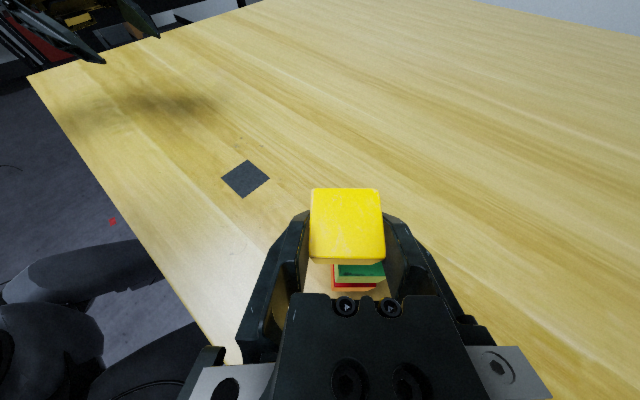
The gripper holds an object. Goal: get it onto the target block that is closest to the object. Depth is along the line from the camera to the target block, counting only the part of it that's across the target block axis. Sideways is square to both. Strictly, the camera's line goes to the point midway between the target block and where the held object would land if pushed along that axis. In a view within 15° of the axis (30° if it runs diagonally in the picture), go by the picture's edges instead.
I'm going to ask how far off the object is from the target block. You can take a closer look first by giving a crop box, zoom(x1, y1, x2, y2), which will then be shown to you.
zoom(240, 150, 430, 340)
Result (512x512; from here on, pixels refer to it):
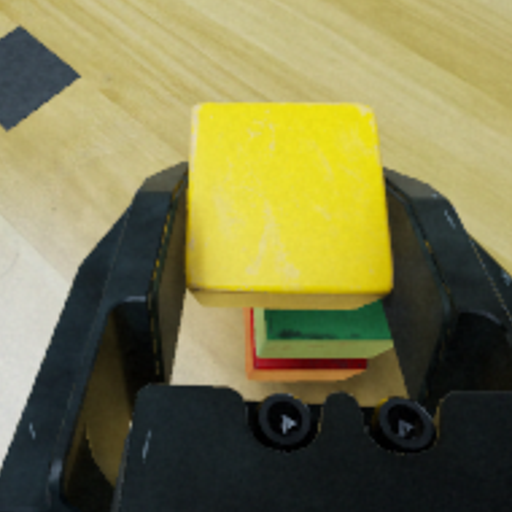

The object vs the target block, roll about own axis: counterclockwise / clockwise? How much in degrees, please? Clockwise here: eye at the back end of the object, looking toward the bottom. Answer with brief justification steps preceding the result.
Across its bottom, its midline runs from [201, 231] to [348, 232]
Matched to the target block, that would run from [201, 233] to [348, 231]
So it's rolled about 1° clockwise
=> 1 deg clockwise

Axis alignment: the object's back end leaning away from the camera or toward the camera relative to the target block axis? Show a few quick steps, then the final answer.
If it were straight, the object would be seen about 21° from end-on
It's seen about 13° from end-on
Its back end leans 21 - 13 = 8° toward the camera, so its bottom points away from the camera
=> Toward

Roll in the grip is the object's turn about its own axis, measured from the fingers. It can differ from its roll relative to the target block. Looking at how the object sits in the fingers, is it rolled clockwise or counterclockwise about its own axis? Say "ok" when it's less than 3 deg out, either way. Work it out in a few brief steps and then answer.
Across its bottom, its midline runs from [201, 231] to [348, 232]
Square in the fingers, that would run from [201, 229] to [348, 234]
So it's rolled about 1° counterclockwise
=> ok
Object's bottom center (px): [274, 232]
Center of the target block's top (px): [330, 267]
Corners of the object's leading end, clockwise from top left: [203, 162], [342, 163], [354, 310], [198, 307]
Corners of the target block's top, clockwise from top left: [259, 204], [386, 204], [411, 339], [266, 340]
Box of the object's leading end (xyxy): [198, 162, 354, 310]
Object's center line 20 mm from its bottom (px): [279, 214]
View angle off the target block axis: 20 deg
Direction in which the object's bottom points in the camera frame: [0.04, 0.39, 0.92]
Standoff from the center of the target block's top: 16.2 mm
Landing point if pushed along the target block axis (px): [268, 250]
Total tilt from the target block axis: 8 deg
